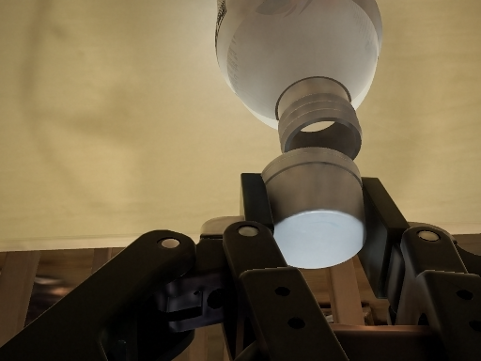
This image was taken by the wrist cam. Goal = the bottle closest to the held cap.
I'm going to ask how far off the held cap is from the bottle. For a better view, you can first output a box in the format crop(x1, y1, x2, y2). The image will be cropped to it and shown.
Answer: crop(210, 60, 410, 260)
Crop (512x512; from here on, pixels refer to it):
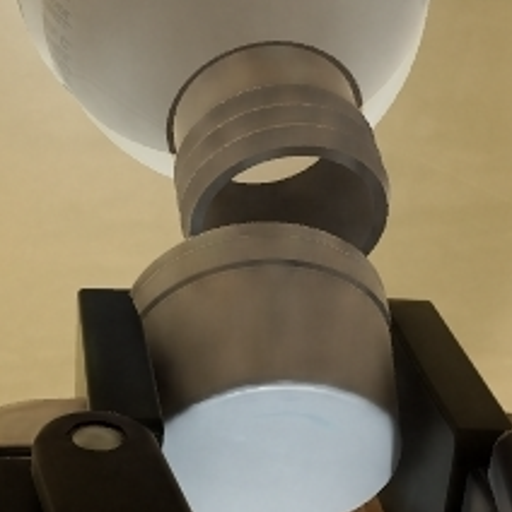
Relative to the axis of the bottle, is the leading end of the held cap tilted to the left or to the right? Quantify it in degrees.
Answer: Right, 3 deg
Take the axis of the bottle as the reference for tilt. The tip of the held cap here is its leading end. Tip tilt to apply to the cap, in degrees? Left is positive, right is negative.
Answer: +3°
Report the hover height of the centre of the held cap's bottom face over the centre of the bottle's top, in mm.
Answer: 8 mm
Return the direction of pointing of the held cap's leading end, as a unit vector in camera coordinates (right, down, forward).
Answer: [-0.01, -0.73, 0.68]
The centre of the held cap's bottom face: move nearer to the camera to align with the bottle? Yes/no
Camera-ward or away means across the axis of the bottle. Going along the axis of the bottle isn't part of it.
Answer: Yes
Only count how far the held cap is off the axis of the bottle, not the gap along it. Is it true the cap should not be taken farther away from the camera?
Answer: Yes
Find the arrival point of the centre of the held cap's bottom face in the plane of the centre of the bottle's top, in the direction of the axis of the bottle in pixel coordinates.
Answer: [244, 269]
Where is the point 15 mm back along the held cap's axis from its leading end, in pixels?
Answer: [265, 408]
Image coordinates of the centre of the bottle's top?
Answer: [288, 224]
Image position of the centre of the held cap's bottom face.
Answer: [253, 315]
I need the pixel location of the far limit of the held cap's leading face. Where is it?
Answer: [272, 395]
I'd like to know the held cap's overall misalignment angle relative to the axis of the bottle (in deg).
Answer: 3 deg
